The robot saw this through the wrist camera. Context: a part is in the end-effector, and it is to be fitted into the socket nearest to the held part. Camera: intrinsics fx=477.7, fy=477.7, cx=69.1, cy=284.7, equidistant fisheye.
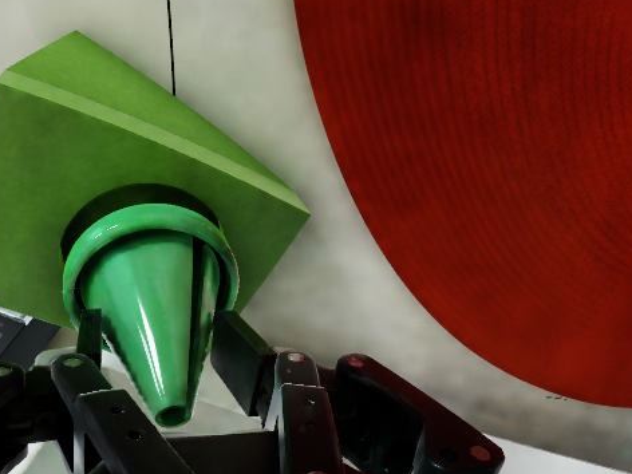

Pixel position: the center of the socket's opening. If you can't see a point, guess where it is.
(143, 259)
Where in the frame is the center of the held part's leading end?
(149, 280)
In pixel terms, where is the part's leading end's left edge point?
(65, 294)
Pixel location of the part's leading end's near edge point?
(137, 204)
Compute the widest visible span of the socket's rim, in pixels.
168
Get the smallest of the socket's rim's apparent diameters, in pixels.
139
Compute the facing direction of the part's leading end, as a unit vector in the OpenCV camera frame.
[0.02, -0.59, 0.80]
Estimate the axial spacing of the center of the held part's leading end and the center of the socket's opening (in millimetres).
11
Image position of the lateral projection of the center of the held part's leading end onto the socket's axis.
(145, 274)
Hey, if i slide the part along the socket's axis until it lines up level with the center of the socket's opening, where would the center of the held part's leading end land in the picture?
(147, 265)
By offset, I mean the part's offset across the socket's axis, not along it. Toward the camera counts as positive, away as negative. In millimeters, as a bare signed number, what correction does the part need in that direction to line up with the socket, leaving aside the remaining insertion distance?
3
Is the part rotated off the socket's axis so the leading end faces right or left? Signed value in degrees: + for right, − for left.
-1.2
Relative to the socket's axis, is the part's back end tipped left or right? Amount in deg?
1.2 deg right
